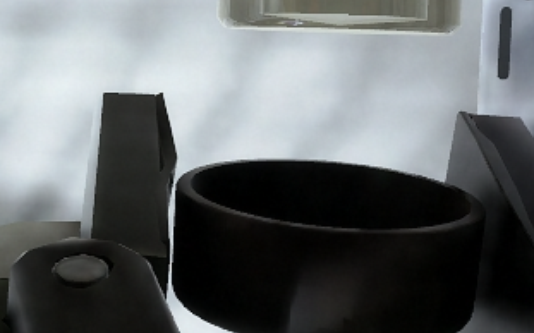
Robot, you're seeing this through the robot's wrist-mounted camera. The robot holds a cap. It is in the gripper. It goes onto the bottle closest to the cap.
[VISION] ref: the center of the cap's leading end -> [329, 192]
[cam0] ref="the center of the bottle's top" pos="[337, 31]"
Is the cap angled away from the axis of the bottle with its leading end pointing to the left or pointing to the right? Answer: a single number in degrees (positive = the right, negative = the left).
2
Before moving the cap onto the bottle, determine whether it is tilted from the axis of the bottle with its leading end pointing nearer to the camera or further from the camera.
nearer
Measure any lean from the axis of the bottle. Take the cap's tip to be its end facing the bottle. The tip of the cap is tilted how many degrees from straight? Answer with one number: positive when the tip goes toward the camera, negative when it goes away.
+8°
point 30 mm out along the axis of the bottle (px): [324, 326]
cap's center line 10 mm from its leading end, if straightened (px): [325, 293]
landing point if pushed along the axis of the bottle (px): [337, 30]
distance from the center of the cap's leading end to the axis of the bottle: 0.51 cm
